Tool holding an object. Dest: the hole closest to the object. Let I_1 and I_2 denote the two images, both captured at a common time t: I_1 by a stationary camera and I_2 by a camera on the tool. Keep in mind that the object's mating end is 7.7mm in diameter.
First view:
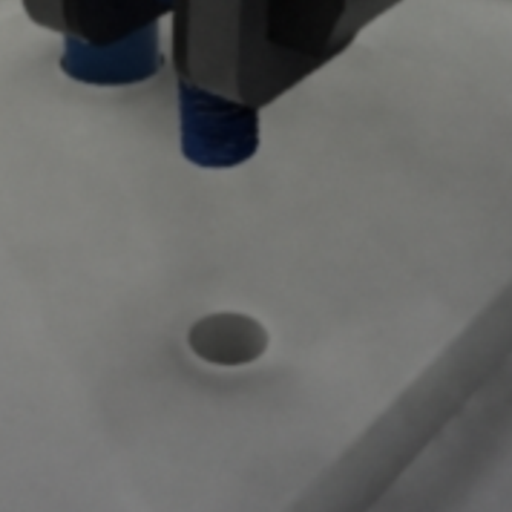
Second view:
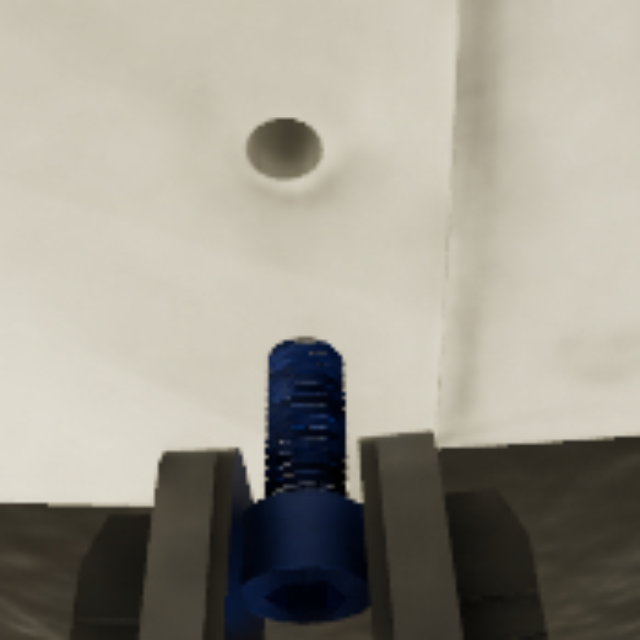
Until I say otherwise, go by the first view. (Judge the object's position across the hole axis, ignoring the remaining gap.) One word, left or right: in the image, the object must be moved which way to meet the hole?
right
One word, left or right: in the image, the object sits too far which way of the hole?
left
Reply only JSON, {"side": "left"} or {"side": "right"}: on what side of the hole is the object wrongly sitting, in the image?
{"side": "left"}
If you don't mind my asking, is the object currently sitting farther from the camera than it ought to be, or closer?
closer
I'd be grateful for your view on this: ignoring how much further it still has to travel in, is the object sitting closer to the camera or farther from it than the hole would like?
closer
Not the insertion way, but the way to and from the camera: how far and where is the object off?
5.4 mm too close to the camera
